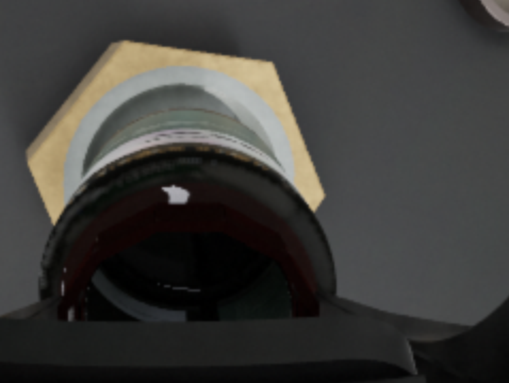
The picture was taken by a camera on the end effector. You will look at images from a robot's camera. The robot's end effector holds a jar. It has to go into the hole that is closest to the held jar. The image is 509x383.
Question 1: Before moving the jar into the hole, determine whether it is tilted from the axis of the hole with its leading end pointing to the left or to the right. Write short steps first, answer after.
Leading end at [185, 205]
50 mm back along its center line: [186, 249]
If it were straight, that would be at [224, 236]
The difference has a component of 37.4 px to the left
At about 3.86 px/mm, that's 37.4 / 3.86 = 9.7 mm
Its rear end leans asin(9.7 / 50) = 11° that way, so its leading end points to the right
Answer: right

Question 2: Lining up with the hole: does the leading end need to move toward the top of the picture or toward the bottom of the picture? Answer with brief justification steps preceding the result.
Leading end at [185, 205], hole at [182, 183]
Gap along the axis ≈ 22.2 mm
Pushed straight in, it lands at [172, 194]
Its miss has a component of 11.0 px toward the bottom of the picture
Scale that way ≈ 2.87 px/mm
Offset = 11.0 / 2.87 = 3.8 mm
Answer: up

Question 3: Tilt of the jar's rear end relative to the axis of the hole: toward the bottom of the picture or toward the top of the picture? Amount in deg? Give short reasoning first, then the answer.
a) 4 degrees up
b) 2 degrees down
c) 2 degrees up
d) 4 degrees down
Leading end at [185, 205]
50 mm back along its center line: [186, 249]
If it were straight, that would be at [224, 236]
The difference has a component of 11.5 px toward the bottom of the picture
At about 3.76 px/mm, that's 11.5 / 3.76 = 3.1 mm
Its rear end leans asin(3.1 / 50) = 4° that way, so its leading end points toward the top of the picture
Answer: d

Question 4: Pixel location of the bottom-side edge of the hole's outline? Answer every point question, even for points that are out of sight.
[182, 279]

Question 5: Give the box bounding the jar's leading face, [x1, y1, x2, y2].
[89, 111, 280, 293]

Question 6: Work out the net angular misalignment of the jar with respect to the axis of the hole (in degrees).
12 degrees
